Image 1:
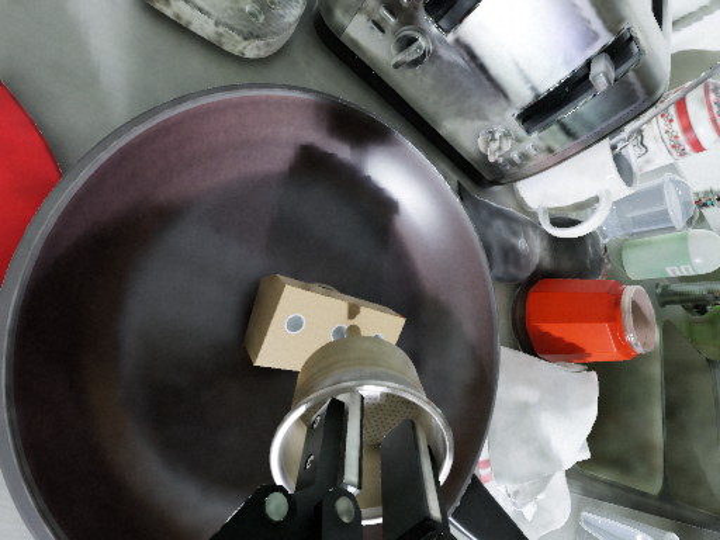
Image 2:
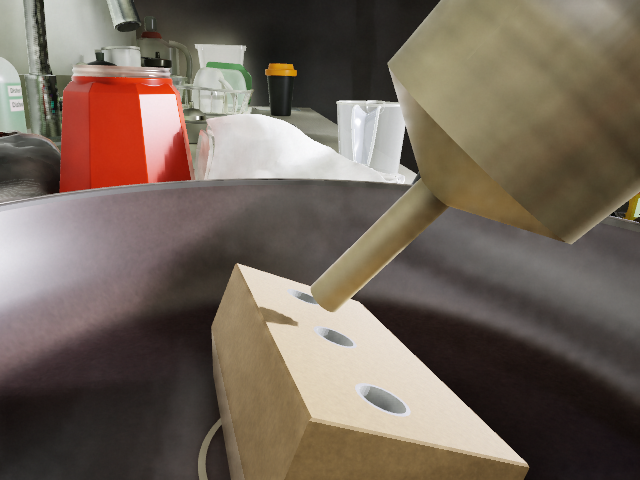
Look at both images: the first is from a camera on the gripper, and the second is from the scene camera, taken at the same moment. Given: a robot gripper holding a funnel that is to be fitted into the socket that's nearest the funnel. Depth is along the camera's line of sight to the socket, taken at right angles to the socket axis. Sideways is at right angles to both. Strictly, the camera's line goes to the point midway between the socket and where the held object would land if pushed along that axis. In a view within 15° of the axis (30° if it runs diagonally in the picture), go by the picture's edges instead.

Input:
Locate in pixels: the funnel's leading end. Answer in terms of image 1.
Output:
[353, 331]

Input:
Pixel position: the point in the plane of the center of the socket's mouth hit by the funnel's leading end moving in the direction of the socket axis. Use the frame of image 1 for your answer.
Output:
[346, 326]

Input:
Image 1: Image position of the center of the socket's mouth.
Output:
[339, 333]

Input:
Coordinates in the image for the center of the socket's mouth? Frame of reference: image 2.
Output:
[335, 336]

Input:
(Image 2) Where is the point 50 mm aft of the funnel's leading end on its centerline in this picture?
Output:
[458, 169]

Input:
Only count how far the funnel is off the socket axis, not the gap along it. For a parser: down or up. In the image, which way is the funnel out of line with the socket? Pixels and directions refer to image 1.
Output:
up

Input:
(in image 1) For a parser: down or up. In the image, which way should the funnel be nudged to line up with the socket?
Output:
down

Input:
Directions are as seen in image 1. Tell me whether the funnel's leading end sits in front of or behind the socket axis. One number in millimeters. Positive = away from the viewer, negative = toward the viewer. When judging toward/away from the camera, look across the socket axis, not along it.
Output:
0.9

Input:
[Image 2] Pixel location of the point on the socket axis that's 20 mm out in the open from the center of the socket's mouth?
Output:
[362, 271]

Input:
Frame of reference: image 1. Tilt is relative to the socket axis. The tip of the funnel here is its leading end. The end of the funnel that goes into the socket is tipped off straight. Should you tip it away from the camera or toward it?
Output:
toward

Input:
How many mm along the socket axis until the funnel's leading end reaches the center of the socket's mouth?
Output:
8.9 mm

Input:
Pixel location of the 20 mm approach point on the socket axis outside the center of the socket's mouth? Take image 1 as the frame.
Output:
[354, 346]

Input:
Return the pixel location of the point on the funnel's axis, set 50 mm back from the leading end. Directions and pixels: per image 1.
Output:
[357, 380]

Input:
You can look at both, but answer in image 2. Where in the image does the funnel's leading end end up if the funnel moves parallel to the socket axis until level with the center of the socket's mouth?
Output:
[312, 326]

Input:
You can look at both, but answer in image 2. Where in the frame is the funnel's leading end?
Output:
[324, 298]
